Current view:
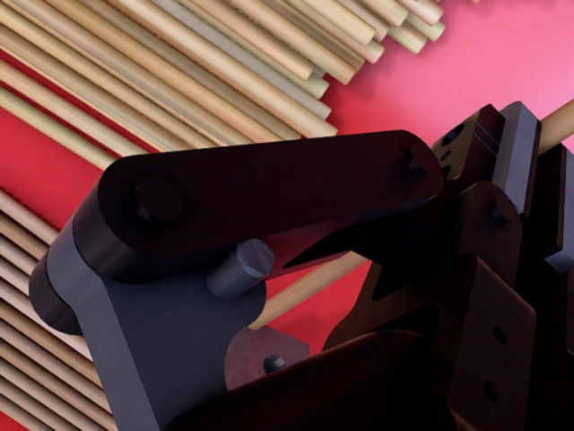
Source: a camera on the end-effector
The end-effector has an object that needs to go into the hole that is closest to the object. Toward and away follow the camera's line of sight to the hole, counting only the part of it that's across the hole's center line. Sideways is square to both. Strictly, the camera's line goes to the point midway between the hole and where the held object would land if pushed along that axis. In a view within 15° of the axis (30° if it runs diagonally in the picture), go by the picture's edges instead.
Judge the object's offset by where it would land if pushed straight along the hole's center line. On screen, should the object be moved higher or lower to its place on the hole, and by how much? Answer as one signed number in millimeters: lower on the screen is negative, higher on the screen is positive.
-18.1 mm

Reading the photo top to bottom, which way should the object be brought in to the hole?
Toward the bottom

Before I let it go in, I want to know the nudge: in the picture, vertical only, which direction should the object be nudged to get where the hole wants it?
Down

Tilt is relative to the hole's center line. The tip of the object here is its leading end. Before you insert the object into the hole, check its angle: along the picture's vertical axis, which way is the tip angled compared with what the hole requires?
Up

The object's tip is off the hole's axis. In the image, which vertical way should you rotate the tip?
Down

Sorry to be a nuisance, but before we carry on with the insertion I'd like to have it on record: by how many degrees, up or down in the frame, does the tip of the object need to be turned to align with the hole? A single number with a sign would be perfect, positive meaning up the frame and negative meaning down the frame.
-5°
